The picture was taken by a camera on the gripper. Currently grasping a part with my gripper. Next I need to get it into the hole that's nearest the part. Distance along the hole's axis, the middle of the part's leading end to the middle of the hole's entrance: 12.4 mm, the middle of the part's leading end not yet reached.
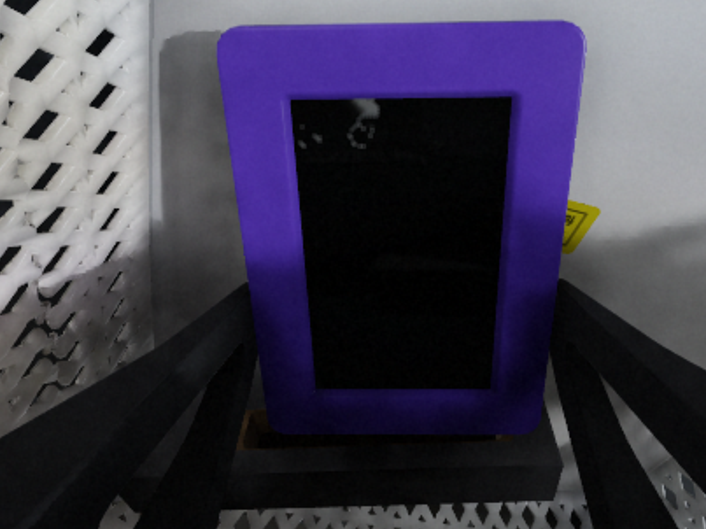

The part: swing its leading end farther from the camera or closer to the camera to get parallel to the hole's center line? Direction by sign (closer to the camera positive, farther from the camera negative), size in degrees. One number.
-13
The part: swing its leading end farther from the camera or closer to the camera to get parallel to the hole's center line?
Farther
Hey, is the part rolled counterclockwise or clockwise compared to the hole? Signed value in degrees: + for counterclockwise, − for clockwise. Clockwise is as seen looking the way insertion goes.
0
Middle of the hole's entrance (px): (371, 424)
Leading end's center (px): (403, 425)
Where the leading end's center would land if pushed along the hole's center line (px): (405, 448)
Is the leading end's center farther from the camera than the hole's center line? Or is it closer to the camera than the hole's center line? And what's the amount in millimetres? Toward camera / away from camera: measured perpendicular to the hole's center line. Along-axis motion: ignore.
8.9 mm closer
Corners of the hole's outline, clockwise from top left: (251, 410), (495, 401), (503, 439), (240, 449)
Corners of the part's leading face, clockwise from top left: (281, 415), (526, 415), (533, 437), (274, 436)
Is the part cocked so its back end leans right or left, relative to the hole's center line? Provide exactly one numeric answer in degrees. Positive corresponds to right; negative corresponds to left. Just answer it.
5
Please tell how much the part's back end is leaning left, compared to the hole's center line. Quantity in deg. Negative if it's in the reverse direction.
-5
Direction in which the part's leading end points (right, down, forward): [0.02, 0.94, 0.33]
